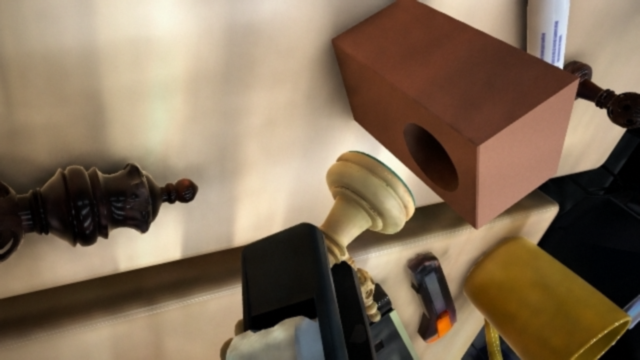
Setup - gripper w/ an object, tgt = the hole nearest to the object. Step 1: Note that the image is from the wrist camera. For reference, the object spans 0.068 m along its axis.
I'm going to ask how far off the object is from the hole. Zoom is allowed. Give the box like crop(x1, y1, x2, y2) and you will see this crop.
crop(230, 0, 540, 310)
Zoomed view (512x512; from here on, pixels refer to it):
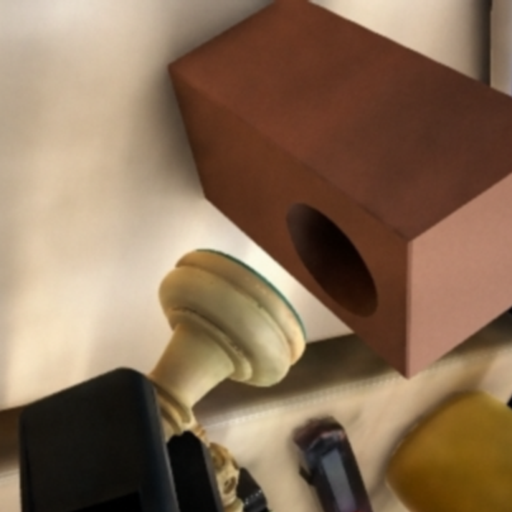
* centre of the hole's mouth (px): (329, 260)
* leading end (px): (244, 300)
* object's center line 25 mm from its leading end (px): (160, 399)
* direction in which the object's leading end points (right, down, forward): [0.64, -0.70, 0.31]
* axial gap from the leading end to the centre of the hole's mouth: 25 mm
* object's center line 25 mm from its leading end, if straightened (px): (134, 373)
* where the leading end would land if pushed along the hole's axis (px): (348, 231)
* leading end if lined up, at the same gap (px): (235, 322)
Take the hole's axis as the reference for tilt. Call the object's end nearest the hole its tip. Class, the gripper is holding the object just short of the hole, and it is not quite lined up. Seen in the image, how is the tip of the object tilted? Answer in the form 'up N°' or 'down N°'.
up 15°
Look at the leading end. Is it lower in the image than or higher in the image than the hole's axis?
higher
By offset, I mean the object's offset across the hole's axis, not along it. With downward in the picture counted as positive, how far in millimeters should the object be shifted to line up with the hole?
+3 mm
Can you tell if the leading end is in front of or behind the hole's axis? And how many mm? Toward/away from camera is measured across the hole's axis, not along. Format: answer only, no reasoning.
in front, 16 mm
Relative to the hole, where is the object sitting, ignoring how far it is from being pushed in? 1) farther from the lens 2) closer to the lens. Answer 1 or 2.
2
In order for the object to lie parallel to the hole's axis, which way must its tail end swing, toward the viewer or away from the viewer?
away
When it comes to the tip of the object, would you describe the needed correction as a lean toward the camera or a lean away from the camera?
Toward
